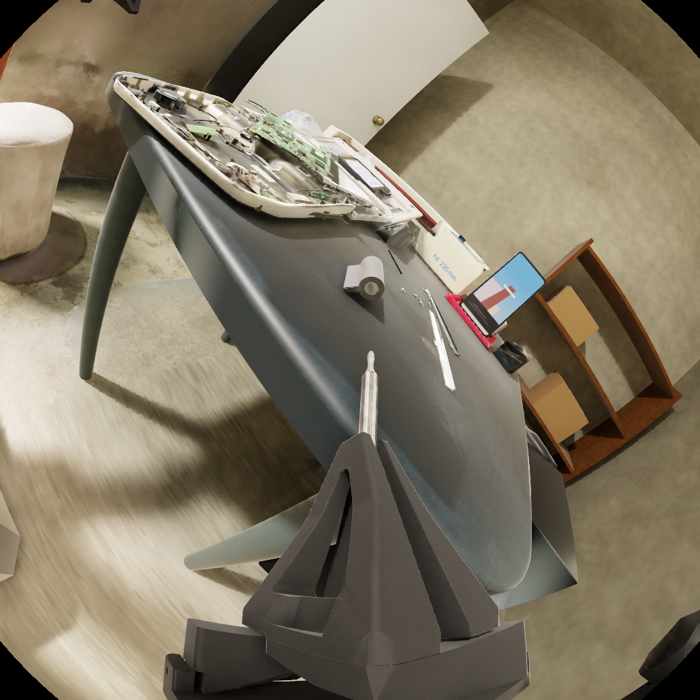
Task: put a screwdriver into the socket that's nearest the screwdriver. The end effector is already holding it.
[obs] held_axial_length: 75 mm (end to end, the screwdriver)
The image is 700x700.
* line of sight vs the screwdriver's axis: 48 degrees
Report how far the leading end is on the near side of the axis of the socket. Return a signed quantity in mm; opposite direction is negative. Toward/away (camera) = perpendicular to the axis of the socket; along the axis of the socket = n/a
+6.4
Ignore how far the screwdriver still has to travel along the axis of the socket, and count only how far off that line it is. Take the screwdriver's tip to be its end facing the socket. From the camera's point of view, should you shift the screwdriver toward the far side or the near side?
The far side
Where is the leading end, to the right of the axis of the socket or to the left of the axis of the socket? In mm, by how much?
0.3 mm right
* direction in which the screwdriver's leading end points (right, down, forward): [0.07, -0.74, 0.67]
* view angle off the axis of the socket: 24 degrees
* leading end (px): (371, 351)
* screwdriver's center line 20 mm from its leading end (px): (369, 385)
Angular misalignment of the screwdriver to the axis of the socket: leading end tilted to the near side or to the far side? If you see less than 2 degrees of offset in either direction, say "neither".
near side
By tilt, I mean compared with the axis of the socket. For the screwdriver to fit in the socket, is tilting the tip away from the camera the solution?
Yes
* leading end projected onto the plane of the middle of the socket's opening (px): (372, 280)
